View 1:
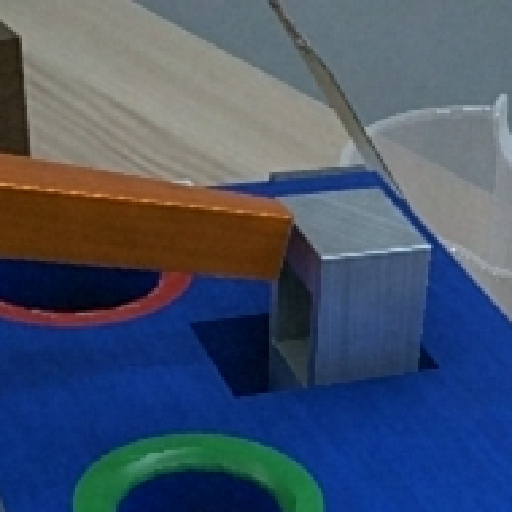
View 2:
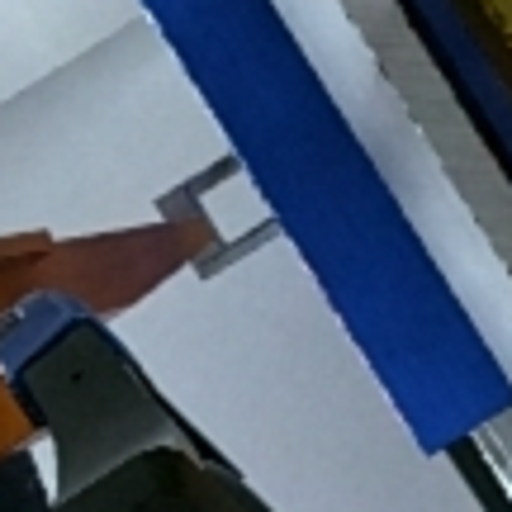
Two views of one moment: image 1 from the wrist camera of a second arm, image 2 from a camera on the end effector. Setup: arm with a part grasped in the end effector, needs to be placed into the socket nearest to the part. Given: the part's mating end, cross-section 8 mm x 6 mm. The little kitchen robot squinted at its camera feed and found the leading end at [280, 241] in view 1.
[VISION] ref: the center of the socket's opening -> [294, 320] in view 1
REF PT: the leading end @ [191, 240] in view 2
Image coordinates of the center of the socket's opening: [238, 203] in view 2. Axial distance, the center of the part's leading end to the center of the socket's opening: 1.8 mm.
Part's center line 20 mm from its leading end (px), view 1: [124, 224]
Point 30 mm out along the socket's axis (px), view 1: [52, 350]
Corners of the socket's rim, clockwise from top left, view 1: [282, 257], [311, 296], [306, 381], [279, 341]
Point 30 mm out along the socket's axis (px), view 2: [236, 202]
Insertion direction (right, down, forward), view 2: [-0.02, 0.03, 1.00]
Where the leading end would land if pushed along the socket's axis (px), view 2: [191, 240]
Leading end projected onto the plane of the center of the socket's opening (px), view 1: [294, 239]
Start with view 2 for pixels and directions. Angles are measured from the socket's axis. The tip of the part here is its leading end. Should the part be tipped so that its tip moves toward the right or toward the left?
Its tip should move toward the left.
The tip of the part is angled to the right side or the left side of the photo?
It is angled to the right side.
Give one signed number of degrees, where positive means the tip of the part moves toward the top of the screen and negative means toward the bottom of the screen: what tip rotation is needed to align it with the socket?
-3
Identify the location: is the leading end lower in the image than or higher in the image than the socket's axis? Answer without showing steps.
Lower
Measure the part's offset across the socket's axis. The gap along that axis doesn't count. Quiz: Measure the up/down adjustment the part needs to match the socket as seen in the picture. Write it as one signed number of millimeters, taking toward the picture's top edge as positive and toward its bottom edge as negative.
+6 mm
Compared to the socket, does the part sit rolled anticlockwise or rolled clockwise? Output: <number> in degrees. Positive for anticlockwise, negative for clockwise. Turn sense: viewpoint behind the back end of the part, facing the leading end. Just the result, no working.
1
